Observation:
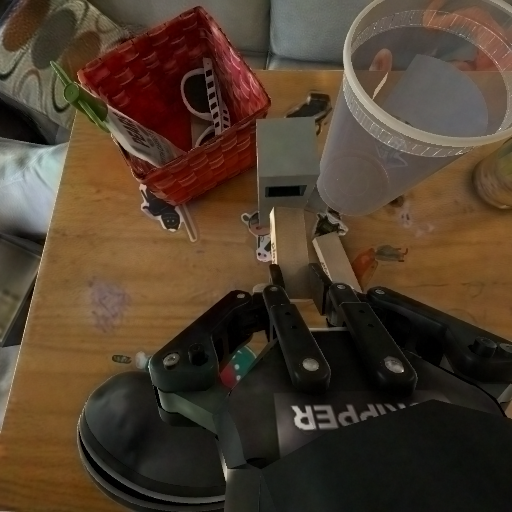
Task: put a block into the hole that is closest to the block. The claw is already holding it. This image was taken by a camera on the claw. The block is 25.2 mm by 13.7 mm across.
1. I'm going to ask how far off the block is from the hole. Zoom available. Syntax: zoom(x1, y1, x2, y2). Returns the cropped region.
zoom(160, 110, 370, 320)
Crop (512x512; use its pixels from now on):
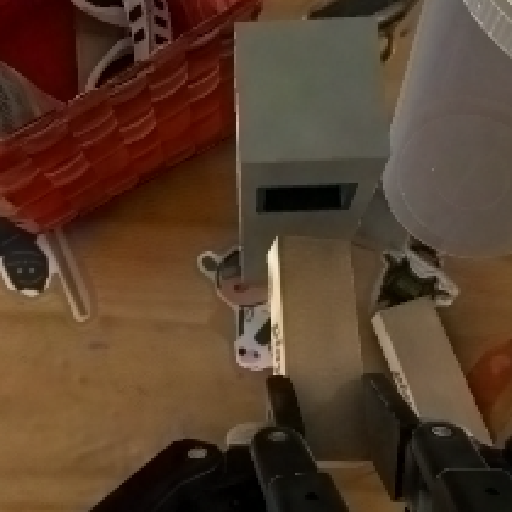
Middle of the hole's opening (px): (305, 198)
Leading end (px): (307, 247)
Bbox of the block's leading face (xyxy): [267, 233, 349, 260]
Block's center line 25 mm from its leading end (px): (312, 313)
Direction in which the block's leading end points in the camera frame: [-0.02, -0.94, 0.34]
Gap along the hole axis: 10 mm
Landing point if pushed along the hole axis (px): (305, 220)
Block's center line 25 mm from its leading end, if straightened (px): (312, 317)
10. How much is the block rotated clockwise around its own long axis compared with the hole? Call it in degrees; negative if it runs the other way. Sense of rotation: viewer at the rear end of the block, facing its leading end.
12
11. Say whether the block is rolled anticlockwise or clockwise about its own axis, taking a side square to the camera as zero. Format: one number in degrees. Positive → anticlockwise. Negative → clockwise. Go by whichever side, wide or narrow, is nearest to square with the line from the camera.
-20
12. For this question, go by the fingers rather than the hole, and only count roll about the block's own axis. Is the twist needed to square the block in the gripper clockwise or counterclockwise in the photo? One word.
counterclockwise
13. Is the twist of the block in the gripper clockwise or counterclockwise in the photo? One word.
clockwise
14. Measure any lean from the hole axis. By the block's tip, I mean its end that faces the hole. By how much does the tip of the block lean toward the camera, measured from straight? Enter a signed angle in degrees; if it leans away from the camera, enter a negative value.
-8°
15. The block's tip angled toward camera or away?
away
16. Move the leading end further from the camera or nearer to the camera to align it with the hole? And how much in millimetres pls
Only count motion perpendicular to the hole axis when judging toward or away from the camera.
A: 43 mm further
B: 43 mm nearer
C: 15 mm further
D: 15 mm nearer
D
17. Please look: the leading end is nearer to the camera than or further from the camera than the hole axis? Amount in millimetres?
15 mm further
